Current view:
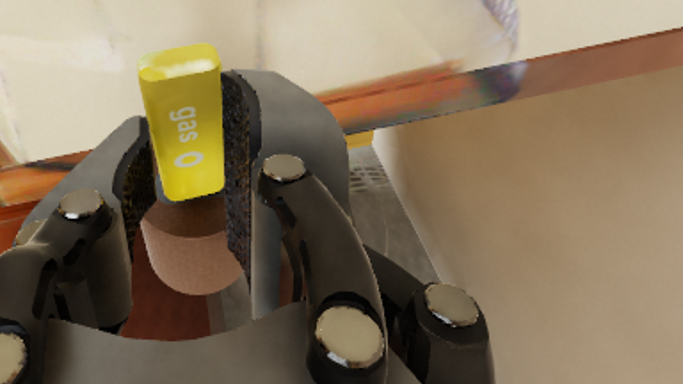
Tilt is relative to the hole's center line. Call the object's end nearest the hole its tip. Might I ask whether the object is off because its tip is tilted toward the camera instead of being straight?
No
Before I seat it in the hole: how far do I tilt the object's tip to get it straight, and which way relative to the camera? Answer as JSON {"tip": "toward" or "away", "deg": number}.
{"tip": "toward", "deg": 4}
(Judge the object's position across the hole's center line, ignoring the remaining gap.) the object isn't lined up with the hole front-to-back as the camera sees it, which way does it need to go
back, away from the camera
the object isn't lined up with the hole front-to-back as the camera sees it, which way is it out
forward, toward the camera
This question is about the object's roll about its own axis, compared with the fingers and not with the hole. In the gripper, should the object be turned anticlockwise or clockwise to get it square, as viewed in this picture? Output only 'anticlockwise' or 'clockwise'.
clockwise
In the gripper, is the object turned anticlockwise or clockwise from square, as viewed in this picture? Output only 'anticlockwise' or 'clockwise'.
anticlockwise
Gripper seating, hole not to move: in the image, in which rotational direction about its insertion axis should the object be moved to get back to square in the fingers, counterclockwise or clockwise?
Clockwise
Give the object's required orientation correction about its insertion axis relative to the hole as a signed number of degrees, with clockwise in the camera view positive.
4°
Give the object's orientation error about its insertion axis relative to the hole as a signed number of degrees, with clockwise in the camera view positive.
-4°
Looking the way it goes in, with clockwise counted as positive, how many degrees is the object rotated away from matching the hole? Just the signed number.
-4
